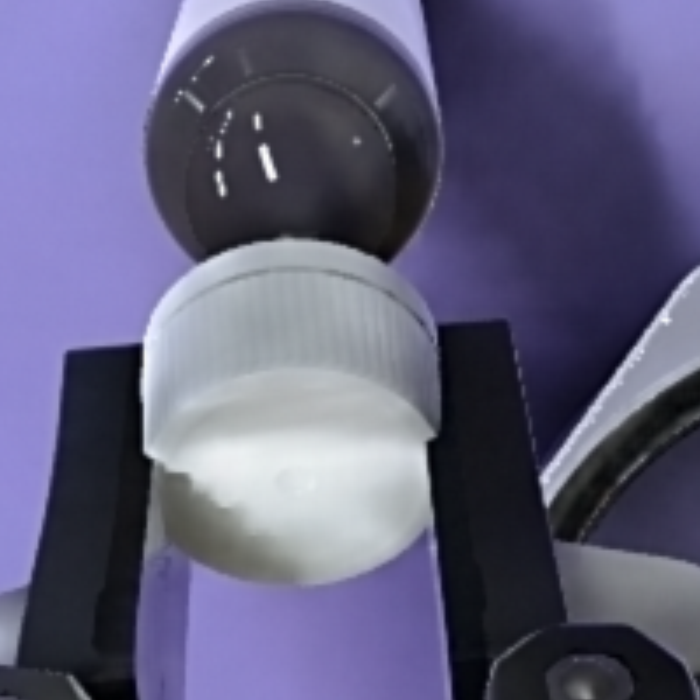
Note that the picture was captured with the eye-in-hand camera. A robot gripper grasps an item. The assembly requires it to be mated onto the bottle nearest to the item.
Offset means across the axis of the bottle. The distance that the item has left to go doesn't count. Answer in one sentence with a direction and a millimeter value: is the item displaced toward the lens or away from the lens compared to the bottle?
It is displaced 10.0 mm away from the lens.

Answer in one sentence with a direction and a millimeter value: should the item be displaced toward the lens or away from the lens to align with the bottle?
It should be displaced 10.0 mm toward the lens.

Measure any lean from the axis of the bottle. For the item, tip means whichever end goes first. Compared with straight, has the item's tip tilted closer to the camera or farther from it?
Closer to the camera.

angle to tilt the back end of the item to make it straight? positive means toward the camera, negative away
+20°

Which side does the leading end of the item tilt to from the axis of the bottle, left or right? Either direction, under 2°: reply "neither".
Left
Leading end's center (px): (291, 351)
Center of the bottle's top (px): (290, 192)
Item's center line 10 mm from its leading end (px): (294, 447)
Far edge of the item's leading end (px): (282, 458)
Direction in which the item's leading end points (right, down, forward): [-0.04, -0.54, 0.84]
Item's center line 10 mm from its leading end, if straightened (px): (288, 405)
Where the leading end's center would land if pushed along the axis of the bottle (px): (292, 317)
